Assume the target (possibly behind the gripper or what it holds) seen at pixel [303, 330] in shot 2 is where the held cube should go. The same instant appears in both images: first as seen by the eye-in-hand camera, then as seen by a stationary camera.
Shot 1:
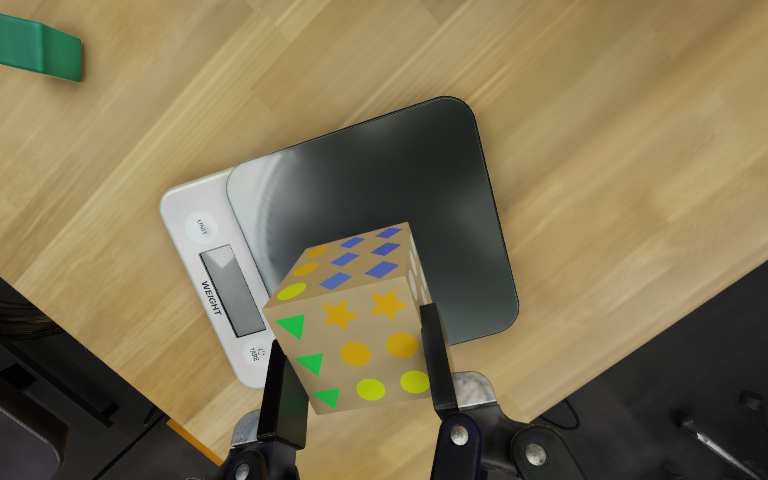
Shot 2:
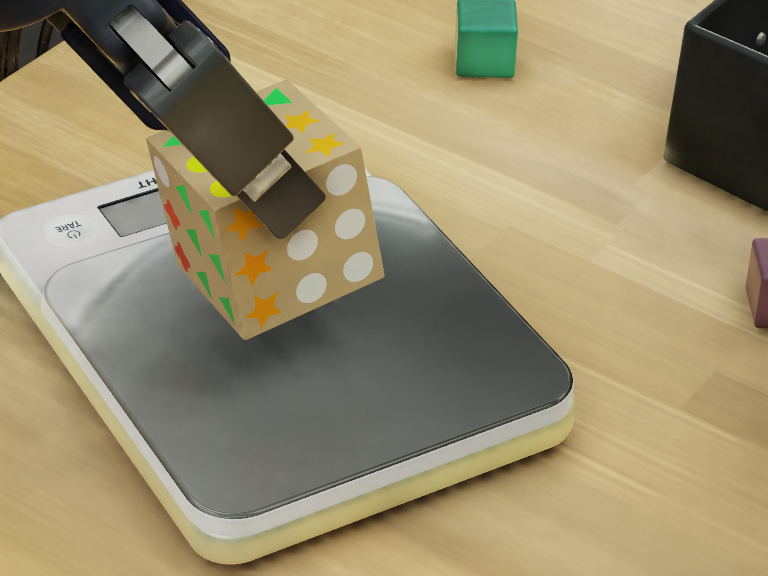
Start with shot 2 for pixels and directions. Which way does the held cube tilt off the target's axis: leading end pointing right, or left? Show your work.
Leading end at (279, 271)
10 mm back along its center line: (274, 248)
If it were straight, that would be at (279, 249)
The difference has a component of 4.9 px left
At about 2.86 px/mm, that's 4.9 / 2.86 = 1.7 mm
Its back end leans asin(1.7 / 10) = 10° that way, so its leading end points right
Final answer: right
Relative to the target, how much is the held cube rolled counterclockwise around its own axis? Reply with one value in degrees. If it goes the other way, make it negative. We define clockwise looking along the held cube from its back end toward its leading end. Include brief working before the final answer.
Across its leading end, its midline runs from (210, 302) to (348, 241)
Matched to the target, that would run from (210, 303) to (347, 240)
So it's rolled about 0°
Final answer: 0
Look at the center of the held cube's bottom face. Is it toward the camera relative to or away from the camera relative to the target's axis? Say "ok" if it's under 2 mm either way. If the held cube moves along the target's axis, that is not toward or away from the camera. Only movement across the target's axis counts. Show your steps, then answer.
Shot 2: leading end at (279, 271), target at (303, 330)
Shot 1: leading end at (372, 281), target at (377, 252)
Let g be the gap along the axis, d the offset away from shot 2's camera, and s the offset to the right in shot 2
s ≈ -8.7 mm
In shot 2 it looks 20.8 mm out along the axis: 0.77 g + 0.64 d = 20.8
In shot 1 it looks -0.7 mm across the axis (right is positive): -1.0 d + 0.05 s = -0.7
Solving: g = 26.8 mm, d = 0.3 mm
Final answer: ok
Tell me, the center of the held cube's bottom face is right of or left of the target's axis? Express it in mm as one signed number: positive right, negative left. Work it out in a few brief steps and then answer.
Leading end at (279, 271), target at (303, 330)
Gap along the axis ≈ 27.0 mm
Pushed straight on, it lands at (279, 330)
Its miss has a component of 24.2 px left
Scale that way ≈ 2.78 px/mm
Offset = 24.2 / 2.78 = 8.7 mm
Final answer: -8.7
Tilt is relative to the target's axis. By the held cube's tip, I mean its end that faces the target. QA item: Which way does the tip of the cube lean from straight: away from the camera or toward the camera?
The tip leans 2° toward the camera.
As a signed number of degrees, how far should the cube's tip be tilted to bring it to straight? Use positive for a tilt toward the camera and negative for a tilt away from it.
-2°
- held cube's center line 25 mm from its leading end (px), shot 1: (366, 308)
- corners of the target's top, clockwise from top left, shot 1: (214, 170), (468, 85), (526, 327), (305, 386)
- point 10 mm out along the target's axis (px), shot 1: (377, 257)
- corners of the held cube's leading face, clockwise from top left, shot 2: (177, 265), (312, 205), (385, 277), (244, 341)
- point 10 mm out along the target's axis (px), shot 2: (304, 309)
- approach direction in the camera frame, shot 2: [-0.03, 0.78, 0.63]
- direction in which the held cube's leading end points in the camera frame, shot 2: [0.14, 0.79, 0.60]
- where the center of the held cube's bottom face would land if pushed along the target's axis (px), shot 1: (374, 265)
